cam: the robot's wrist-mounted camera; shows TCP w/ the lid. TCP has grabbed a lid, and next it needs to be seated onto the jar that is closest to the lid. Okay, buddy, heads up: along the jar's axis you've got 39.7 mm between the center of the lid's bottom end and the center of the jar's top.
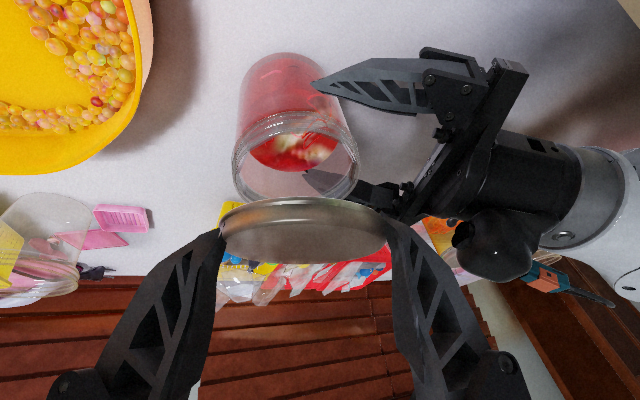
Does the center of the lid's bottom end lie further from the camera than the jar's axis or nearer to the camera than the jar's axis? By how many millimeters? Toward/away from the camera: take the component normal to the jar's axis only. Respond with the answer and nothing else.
5 mm nearer
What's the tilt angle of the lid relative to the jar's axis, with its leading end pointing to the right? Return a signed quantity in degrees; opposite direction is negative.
7.6
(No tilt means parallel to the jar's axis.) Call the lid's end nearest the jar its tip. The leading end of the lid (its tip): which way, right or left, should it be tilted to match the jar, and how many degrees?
Left, 7.6°
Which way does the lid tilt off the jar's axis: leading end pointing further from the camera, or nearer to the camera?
Nearer
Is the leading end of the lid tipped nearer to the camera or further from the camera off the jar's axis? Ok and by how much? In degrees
11.3° nearer
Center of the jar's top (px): [299, 181]
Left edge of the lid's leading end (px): [223, 232]
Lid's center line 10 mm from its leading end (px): [303, 249]
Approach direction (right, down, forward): [-0.16, -0.79, 0.59]
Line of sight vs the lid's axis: 71.9°
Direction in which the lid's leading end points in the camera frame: [-0.02, -0.90, 0.43]
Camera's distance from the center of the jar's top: 15.7 cm
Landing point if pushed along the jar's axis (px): [296, 177]
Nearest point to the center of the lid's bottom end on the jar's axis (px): [306, 235]
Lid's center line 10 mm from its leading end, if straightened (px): [306, 248]
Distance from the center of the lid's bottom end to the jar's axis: 5 mm
